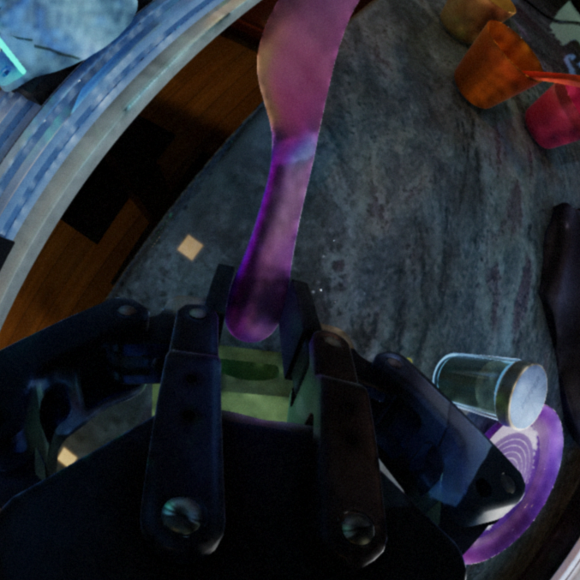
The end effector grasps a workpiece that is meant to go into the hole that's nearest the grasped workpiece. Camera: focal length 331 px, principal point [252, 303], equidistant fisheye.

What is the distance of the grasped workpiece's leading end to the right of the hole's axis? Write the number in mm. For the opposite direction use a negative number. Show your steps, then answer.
Leading end at [248, 337], hole at [249, 370]
Gap along the axis ≈ 17.0 mm
Pushed straight in, it lands at [241, 366]
Its miss has a component of 9.1 px to the left
Scale that way ≈ 2.14 px/mm
Offset = 9.1 / 2.14 = 4.3 mm
Answer: -4.3
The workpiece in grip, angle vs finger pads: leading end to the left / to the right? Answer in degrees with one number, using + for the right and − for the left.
2
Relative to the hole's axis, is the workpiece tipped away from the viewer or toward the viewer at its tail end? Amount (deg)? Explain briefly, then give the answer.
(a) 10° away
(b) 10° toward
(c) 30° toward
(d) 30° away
Leading end at [248, 337]
50 mm back along its center line: [273, 236]
If it were straight, that would be at [275, 229]
The difference has a component of 6.3 px toward the viewer
At about 0.74 px/mm, that's 6.3 / 0.74 = 8.5 mm
Its tail end leans asin(8.5 / 50) = 10° that way, so its leading end points away from the viewer
Answer: b
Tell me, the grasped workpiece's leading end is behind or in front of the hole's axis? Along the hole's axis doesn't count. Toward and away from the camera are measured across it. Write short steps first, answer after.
Leading end at [248, 337], hole at [249, 370]
Gap along the axis ≈ 17.0 mm
Pushed straight in, it lands at [241, 366]
Its miss has a component of 2.0 px away from the viewer
Scale that way ≈ 1.36 px/mm
Offset = 2.0 / 1.36 = 1.5 mm
Answer: behind
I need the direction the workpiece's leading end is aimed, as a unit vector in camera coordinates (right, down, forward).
[-0.18, 0.77, 0.62]
